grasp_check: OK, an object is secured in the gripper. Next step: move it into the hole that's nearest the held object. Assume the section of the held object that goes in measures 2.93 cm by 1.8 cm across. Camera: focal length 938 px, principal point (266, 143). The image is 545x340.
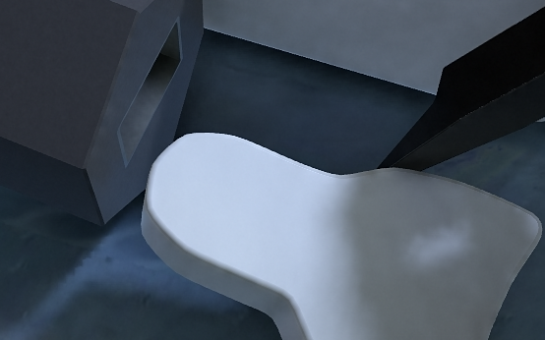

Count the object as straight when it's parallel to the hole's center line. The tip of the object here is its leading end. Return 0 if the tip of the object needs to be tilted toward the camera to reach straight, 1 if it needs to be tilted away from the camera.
1
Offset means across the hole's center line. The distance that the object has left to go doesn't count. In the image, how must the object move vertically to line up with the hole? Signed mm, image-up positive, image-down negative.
+18 mm
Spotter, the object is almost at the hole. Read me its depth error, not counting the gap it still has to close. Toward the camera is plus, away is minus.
+9 mm
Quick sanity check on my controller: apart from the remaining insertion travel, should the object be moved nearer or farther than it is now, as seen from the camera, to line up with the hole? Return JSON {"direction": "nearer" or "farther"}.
{"direction": "farther"}
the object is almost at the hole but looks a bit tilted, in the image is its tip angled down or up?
its tip is angled up.
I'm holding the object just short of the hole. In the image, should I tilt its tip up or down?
Down
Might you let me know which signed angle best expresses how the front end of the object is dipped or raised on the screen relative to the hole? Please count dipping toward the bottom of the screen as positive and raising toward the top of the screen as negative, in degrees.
-3.5°
